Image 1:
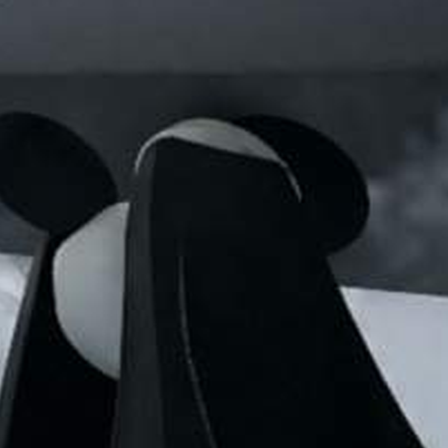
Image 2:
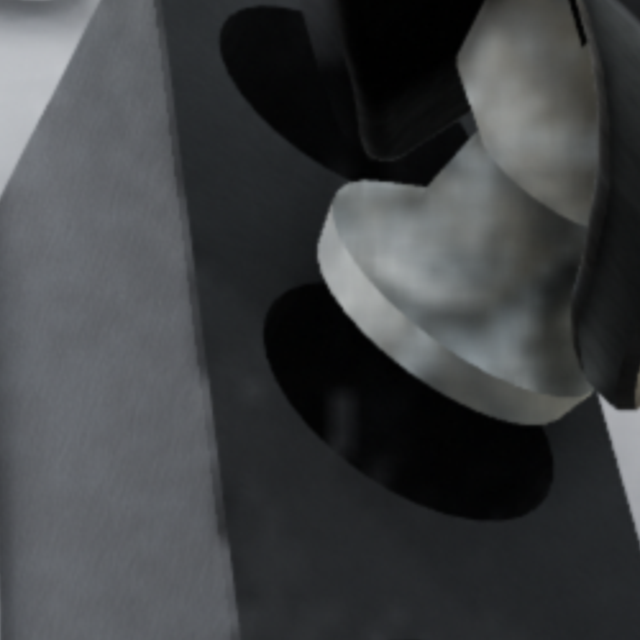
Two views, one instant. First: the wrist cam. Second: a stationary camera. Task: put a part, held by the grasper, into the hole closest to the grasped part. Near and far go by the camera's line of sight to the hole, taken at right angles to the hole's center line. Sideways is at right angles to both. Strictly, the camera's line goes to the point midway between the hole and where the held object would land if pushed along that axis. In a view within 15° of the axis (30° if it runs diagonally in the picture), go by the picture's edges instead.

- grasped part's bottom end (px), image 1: [225, 189]
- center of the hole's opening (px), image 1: [279, 189]
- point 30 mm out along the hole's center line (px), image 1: [209, 331]
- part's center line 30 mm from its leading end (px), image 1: [125, 319]
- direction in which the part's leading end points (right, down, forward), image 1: [0.47, -0.51, 0.72]
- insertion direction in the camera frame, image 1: [0.38, -0.56, 0.73]
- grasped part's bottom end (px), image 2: [444, 322]
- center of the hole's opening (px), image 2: [411, 398]
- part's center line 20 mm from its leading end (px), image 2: [578, 135]
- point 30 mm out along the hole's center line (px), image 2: [605, 119]
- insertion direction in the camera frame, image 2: [-0.46, 0.61, 0.64]
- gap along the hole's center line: 3.6 mm
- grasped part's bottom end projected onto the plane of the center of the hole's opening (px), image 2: [424, 353]
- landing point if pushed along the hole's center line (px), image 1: [233, 175]
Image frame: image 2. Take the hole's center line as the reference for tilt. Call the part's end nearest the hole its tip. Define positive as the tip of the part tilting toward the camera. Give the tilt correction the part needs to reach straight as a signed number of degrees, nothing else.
-5.9
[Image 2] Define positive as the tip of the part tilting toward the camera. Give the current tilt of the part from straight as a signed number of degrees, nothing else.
5.9
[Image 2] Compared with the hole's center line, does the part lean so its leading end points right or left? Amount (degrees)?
left, 1.0°
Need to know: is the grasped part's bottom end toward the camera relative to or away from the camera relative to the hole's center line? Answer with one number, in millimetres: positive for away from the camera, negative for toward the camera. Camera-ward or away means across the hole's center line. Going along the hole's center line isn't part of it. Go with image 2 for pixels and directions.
+7.7
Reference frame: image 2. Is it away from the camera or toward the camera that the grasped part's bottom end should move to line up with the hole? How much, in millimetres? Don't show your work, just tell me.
toward, 7.7 mm
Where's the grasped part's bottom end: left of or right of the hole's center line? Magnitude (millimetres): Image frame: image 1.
left, 7.5 mm
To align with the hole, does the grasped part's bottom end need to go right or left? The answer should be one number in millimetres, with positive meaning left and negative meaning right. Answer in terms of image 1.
-7.5
